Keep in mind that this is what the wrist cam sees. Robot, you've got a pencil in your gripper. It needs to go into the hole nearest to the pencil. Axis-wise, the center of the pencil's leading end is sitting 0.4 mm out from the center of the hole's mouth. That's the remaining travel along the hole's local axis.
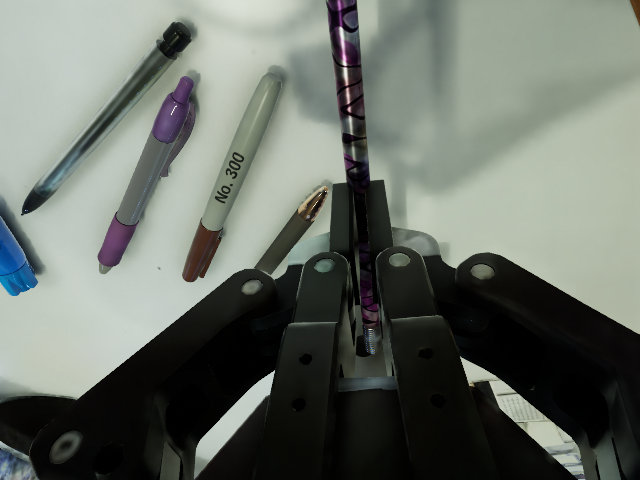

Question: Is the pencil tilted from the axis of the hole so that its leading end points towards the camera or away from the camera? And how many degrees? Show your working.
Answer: If it were straight, the pencil would be seen about 32° from end-on
It's seen about 37° from end-on
Its tail end leans 37 - 32 = 5° away from the camera, so its leading end points towards the camera
Answer: towards, 5°

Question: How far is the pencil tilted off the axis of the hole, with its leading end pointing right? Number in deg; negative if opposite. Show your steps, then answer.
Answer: Leading end at (373, 348)
50 mm back along its center line: (366, 269)
If it were straight, that would be at (366, 277)
The difference has a component of 1.1 px right
At about 2.6 px/mm, that's 1.1 / 2.6 = 0.4 mm
Its tail end leans asin(0.4 / 50) = 0° that way
Answer: 0

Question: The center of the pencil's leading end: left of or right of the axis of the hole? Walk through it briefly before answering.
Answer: Leading end at (373, 348), hole at (363, 345)
Gap along the axis ≈ 0.4 mm
Pushed straight in, it lands at (373, 348)
Its miss has a component of 10.1 px right
Scale that way ≈ 2.14 px/mm
Offset = 10.1 / 2.14 = 4.7 mm
Answer: right

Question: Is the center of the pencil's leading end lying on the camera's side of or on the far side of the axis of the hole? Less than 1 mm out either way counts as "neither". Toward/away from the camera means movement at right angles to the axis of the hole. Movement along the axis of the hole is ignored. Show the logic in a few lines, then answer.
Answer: Leading end at (373, 348), hole at (363, 345)
Gap along the axis ≈ 0.4 mm
Pushed straight in, it lands at (373, 348)
Its miss has a component of 3.8 px towards the camera
Scale that way ≈ 1.87 px/mm
Offset = 3.8 / 1.87 = 2.0 mm
Answer: camera's side
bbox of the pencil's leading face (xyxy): [364, 340, 382, 355]
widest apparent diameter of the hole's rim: 25 px
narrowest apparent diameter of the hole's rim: 22 px
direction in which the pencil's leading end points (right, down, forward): [0.14, 0.78, 0.61]
